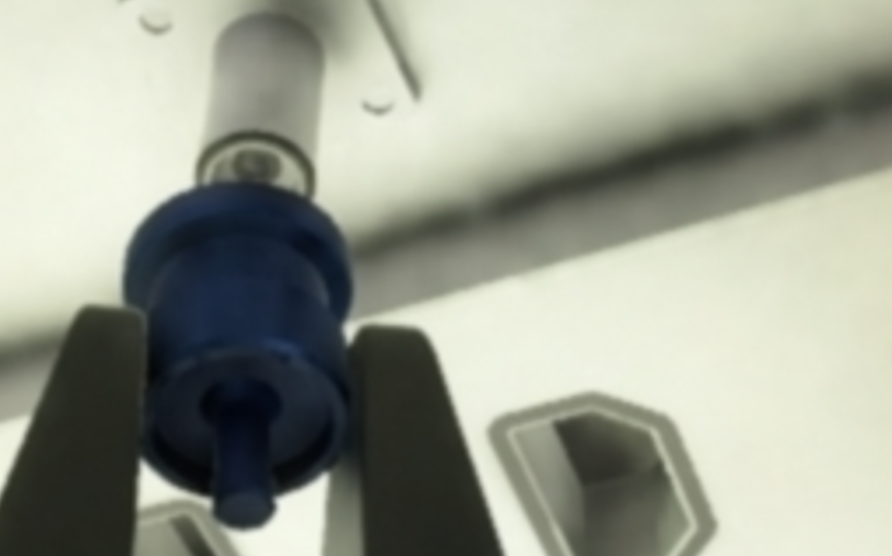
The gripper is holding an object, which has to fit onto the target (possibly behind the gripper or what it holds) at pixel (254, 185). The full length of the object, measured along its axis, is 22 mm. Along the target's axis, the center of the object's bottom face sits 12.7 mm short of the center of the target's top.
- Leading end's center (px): [237, 266]
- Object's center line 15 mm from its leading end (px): [241, 428]
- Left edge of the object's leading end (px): [123, 259]
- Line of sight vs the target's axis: 37°
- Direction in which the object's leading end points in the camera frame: [-0.02, -0.66, 0.75]
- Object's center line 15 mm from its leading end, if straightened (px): [218, 427]
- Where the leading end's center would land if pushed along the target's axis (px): [250, 148]
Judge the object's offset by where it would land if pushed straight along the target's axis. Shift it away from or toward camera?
Away
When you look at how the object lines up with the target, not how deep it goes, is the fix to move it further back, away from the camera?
Yes
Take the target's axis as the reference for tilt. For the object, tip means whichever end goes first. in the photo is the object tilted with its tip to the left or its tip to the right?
left
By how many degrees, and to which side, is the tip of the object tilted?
5° to the left
